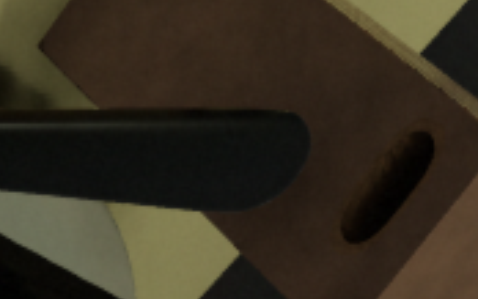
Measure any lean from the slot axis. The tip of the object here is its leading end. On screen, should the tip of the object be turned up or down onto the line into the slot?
down
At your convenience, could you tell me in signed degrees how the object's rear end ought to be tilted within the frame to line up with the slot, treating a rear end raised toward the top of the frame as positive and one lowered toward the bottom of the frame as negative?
+13°
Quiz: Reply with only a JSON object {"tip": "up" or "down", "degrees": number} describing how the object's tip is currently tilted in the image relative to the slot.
{"tip": "up", "degrees": 13}
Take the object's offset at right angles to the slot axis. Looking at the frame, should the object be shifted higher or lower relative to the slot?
Higher
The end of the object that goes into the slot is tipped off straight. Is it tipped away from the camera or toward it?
toward
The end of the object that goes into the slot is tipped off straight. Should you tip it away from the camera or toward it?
away
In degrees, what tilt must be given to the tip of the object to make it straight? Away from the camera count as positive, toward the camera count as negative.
+12°
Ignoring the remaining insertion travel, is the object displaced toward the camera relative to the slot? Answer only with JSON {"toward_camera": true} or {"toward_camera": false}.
{"toward_camera": false}
